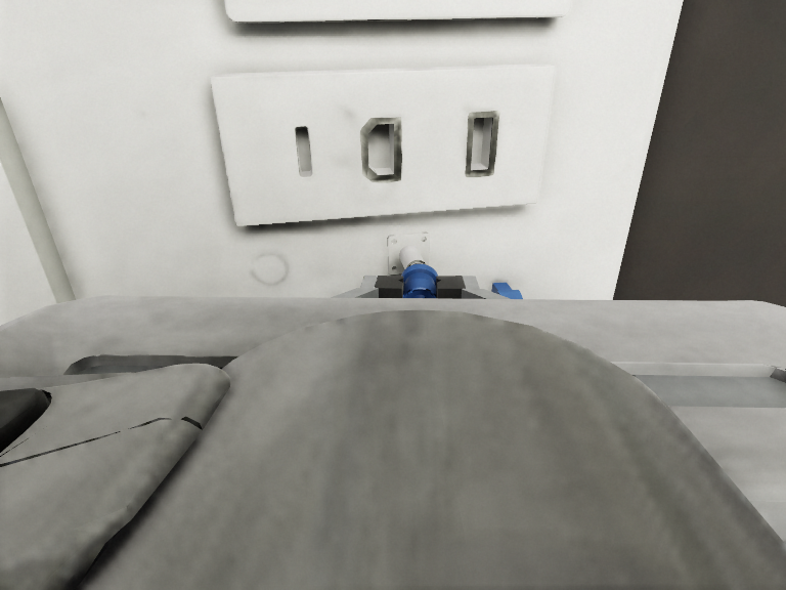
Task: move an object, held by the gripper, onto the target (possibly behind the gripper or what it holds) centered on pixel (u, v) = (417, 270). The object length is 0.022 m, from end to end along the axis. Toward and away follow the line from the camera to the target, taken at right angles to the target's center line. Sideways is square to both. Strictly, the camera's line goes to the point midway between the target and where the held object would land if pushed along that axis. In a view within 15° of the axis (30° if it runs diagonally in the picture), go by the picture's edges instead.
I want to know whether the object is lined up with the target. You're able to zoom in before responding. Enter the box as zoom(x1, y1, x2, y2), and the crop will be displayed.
zoom(370, 220, 480, 330)
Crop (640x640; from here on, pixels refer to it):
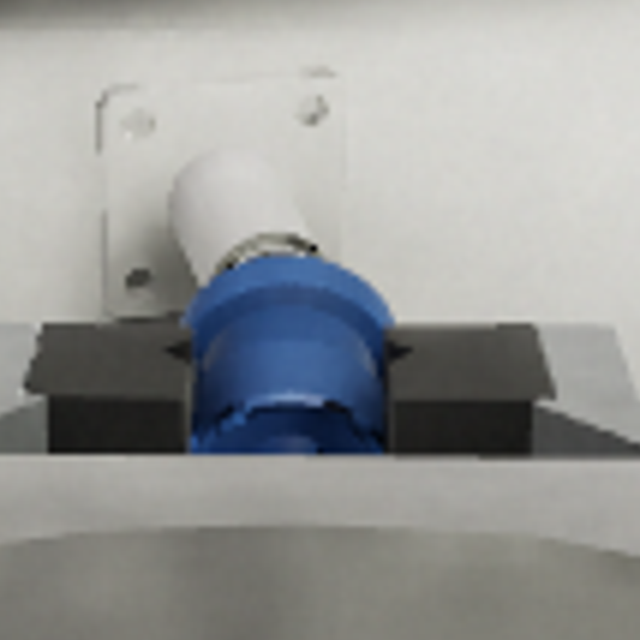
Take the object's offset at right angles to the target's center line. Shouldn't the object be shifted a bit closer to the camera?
Yes
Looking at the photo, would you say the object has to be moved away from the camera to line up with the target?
No
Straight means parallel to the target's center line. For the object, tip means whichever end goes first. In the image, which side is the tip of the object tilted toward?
Right
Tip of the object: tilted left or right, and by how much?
Right by 15°
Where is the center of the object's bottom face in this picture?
(287, 341)
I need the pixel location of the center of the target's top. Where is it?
(272, 292)
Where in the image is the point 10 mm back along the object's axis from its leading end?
(287, 433)
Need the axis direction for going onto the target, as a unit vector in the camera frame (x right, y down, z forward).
[-0.18, -0.48, 0.86]
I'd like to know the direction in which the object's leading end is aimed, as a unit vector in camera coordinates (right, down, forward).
[0.04, -0.61, 0.79]
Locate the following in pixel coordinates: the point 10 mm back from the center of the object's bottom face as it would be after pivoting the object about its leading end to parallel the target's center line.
(323, 413)
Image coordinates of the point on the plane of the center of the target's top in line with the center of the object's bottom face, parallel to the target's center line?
(279, 324)
